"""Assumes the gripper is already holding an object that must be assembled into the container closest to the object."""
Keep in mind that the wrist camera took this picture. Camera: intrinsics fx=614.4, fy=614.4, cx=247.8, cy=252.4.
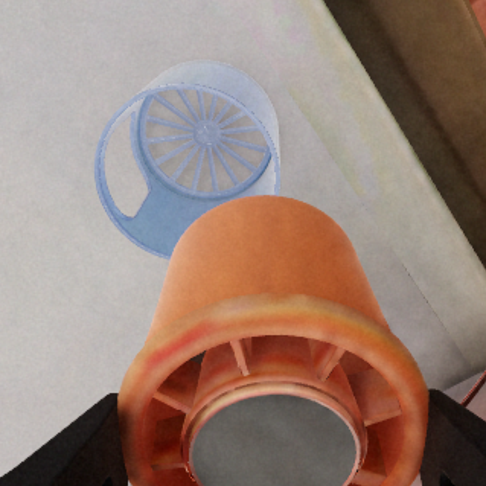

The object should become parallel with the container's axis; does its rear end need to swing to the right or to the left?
left
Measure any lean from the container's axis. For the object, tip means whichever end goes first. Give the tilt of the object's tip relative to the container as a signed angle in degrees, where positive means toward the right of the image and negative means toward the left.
-4°
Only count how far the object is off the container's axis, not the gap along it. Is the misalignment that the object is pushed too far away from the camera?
Yes
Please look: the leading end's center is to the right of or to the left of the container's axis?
right
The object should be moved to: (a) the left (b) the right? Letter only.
a
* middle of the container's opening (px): [186, 179]
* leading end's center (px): [263, 282]
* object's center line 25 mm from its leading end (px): [267, 340]
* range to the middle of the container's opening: 18.6 cm
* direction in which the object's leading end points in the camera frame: [-0.01, -0.47, 0.88]
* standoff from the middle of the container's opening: 34 mm
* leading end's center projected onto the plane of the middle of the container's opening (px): [266, 230]
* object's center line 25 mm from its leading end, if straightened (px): [260, 336]
